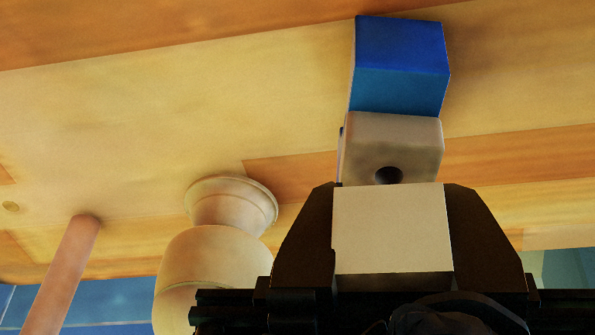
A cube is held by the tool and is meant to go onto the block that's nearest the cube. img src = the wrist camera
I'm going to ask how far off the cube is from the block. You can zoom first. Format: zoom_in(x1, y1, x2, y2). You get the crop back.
zoom_in(240, 45, 530, 335)
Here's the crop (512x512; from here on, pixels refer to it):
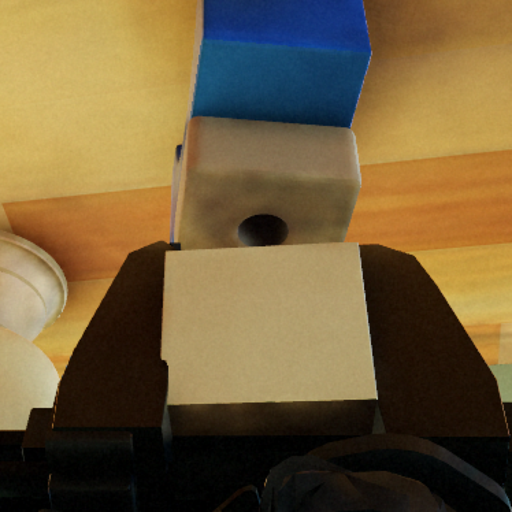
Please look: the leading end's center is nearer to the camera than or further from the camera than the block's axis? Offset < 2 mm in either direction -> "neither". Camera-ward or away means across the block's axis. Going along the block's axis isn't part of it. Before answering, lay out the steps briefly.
Leading end at (264, 304), block at (262, 232)
Gap along the axis ≈ 20.3 mm
Pushed straight on, it lands at (261, 215)
Its miss has a component of 16.6 px nearer to the camera
Scale that way ≈ 3.88 px/mm
Offset = 16.6 / 3.88 = 4.3 mm
Answer: nearer
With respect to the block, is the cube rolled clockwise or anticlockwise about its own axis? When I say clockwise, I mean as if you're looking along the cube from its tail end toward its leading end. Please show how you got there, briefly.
Across its leading end, its midline runs from (175, 308) to (357, 300)
Matched to the block, that would run from (174, 297) to (355, 312)
So it's rolled about 11° anticlockwise
Answer: anticlockwise
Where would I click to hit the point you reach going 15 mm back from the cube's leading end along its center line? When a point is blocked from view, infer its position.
(267, 380)
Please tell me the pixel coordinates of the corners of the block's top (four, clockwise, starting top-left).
(186, 166), (365, 180), (331, 291), (171, 278)
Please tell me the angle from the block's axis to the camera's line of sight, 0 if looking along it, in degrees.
47°
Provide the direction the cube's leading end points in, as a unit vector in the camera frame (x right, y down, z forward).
[0.07, -0.72, 0.69]
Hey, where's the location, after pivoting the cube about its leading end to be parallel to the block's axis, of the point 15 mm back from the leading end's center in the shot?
(268, 380)
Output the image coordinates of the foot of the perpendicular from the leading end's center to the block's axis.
(266, 321)
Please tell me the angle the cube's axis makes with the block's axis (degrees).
0°
